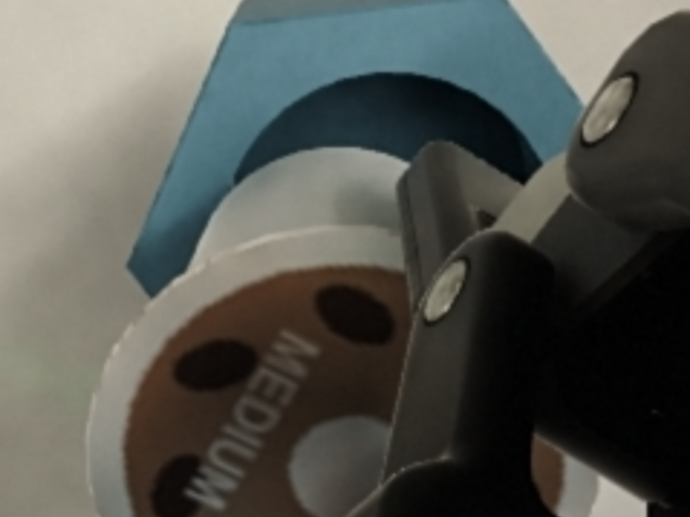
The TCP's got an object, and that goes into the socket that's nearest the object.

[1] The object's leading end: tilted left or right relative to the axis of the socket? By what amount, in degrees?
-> 1° right

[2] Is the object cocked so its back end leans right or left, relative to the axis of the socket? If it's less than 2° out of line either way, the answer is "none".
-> none

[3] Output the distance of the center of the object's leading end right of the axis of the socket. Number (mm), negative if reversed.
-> -7.4

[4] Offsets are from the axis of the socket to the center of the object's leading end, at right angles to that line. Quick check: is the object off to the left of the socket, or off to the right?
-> It's off to the left.

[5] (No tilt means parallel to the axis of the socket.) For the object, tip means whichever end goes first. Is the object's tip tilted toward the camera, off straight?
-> Yes.

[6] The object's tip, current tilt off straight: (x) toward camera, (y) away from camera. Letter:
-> x

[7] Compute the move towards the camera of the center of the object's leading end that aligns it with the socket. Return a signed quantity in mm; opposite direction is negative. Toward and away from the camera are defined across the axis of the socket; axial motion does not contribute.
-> 3.0
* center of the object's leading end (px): (338, 275)
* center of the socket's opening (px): (390, 237)
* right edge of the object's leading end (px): (479, 258)
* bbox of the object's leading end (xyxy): [198, 143, 478, 399]
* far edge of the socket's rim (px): (411, 397)
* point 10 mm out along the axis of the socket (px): (395, 259)
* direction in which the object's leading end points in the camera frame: [0.01, -0.30, 0.95]
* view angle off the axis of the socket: 16°
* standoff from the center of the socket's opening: 3.8 mm
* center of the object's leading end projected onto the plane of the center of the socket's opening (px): (338, 266)
